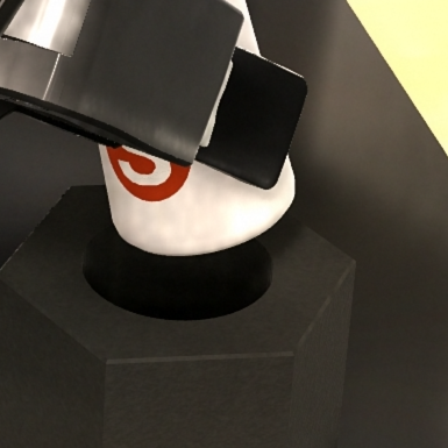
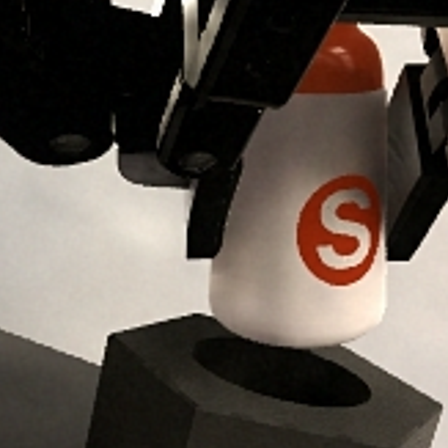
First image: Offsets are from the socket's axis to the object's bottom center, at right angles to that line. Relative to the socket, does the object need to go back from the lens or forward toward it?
Forward toward the lens, 2.9 mm.
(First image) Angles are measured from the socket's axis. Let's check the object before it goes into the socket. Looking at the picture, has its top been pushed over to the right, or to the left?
Left
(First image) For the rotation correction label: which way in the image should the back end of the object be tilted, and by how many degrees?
Right, 14.8°
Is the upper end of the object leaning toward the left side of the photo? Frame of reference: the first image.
Yes
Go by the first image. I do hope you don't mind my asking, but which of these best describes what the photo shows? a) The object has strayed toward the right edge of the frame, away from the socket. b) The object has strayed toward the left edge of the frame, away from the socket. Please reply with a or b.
a
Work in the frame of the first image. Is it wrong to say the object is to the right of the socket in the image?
No
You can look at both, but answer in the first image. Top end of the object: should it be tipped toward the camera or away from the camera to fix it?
toward
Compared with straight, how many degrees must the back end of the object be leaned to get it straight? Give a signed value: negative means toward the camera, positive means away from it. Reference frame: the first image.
-4.2°
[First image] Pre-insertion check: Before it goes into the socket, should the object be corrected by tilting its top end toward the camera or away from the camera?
Its top end should be tilted 4.2° toward the camera.
